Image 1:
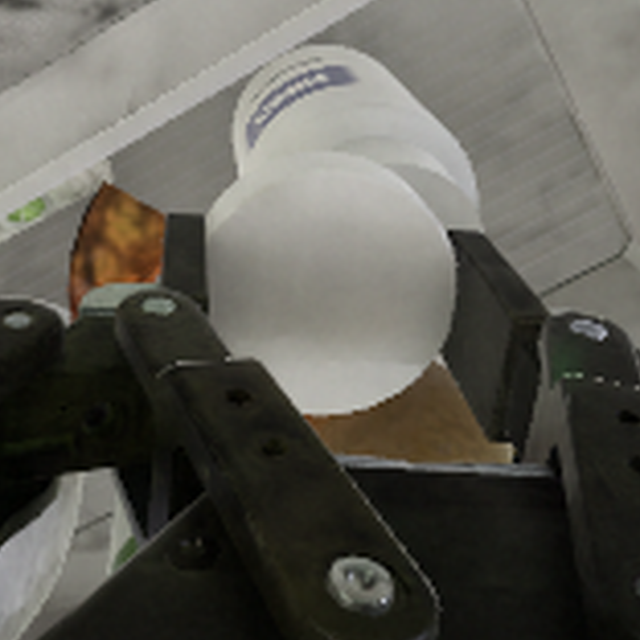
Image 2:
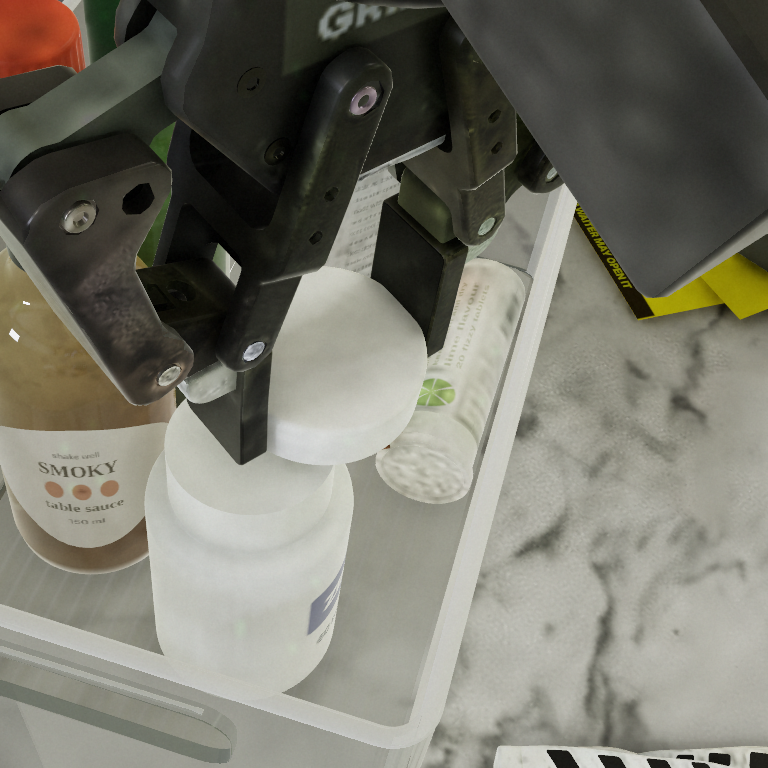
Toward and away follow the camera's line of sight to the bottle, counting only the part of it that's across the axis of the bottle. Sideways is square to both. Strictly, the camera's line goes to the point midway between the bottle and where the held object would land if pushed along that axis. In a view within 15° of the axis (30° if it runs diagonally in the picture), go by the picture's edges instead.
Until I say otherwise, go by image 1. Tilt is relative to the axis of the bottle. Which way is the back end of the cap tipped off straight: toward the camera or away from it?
The back end is tipped toward the camera.
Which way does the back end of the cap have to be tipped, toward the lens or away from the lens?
Away from the lens
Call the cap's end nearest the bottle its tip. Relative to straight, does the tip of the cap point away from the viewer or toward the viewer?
away
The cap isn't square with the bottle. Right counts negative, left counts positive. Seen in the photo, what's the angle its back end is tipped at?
-2°
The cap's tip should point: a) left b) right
b
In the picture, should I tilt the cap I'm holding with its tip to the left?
No
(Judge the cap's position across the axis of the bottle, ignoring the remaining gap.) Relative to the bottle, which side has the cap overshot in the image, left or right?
Left
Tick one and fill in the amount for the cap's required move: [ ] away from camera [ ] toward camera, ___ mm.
Away from camera, 10 mm
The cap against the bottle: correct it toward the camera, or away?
away
